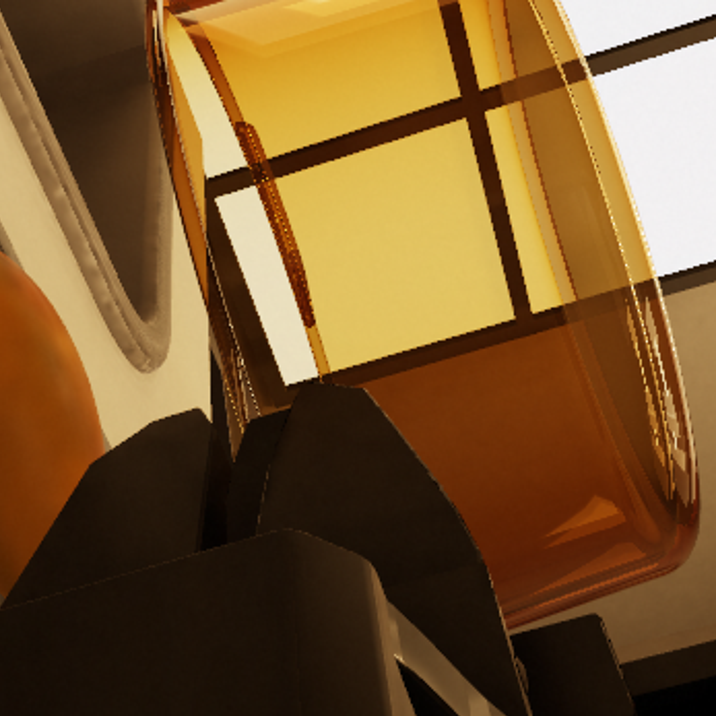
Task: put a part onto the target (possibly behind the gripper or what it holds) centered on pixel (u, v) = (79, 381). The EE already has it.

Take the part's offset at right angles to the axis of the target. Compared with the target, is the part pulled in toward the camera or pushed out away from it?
Pulled in
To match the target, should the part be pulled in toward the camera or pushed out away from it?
Pushed out
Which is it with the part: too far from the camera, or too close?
Too close to the camera, 1.6 mm.
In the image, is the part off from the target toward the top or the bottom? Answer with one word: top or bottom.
bottom
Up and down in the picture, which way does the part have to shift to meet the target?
Up
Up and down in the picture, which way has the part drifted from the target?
Down
